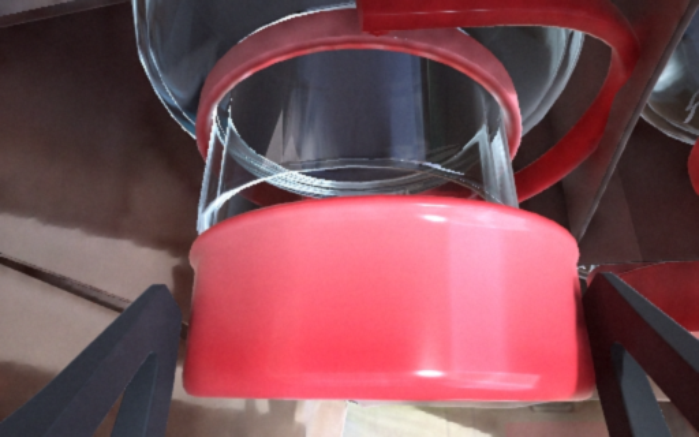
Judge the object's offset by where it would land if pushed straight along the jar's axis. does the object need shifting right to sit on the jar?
no
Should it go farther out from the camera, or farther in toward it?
Farther out from the camera, 2.2 mm.
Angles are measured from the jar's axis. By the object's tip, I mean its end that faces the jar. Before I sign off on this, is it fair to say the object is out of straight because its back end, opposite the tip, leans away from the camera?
Yes
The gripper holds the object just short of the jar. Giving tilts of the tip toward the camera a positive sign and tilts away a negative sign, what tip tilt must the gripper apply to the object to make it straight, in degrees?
-4°
